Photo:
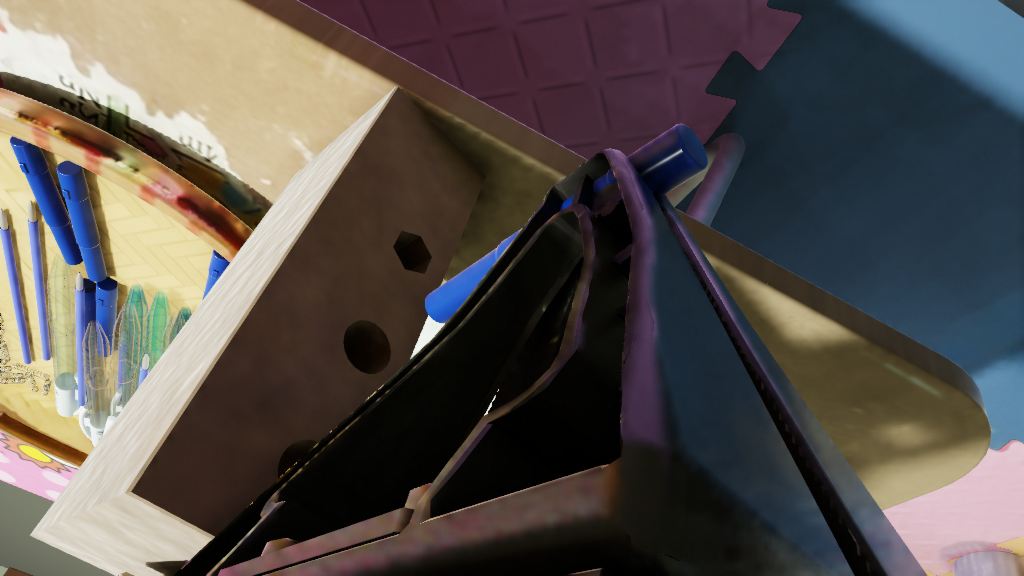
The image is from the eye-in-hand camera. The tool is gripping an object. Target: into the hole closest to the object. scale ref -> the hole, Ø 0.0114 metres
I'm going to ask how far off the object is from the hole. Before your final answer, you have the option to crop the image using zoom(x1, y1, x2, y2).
zoom(300, 210, 510, 420)
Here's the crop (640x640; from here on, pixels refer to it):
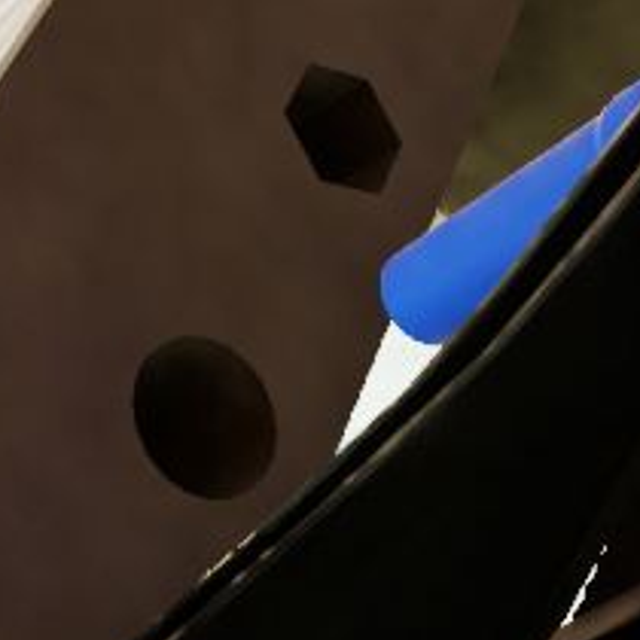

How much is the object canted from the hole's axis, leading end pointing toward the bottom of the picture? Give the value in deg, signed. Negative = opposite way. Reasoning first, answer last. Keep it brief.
Leading end at (419, 300)
10 mm back along its center line: (523, 234)
If it were straight, that would be at (529, 244)
The difference has a component of 12.1 px toward the top of the picture
At about 17.08 px/mm, that's 12.1 / 17.08 = 0.7 mm
Its tail end leans asin(0.7 / 10) = 4° that way, so its leading end points toward the bottom of the picture
So: +4

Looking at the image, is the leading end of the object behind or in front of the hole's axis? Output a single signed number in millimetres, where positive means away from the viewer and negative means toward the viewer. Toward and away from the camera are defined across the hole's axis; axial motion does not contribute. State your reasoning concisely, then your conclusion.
Leading end at (419, 300), hole at (206, 417)
Gap along the axis ≈ 20.9 mm
Pushed straight in, it lands at (219, 402)
Its miss has a component of 18.5 px away from the viewer
Scale that way ≈ 11.7 px/mm
Offset = 18.5 / 11.7 = 1.6 mm
So: +1.6

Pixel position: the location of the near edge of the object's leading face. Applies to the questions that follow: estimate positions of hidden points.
(385, 317)

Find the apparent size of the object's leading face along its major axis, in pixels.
104 px

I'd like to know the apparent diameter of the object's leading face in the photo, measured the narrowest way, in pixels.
72 px

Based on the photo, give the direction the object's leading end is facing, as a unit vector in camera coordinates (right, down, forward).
[-0.68, 0.41, 0.61]

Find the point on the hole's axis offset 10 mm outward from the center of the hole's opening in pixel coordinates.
(297, 371)

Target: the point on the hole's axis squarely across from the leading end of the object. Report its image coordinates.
(406, 316)
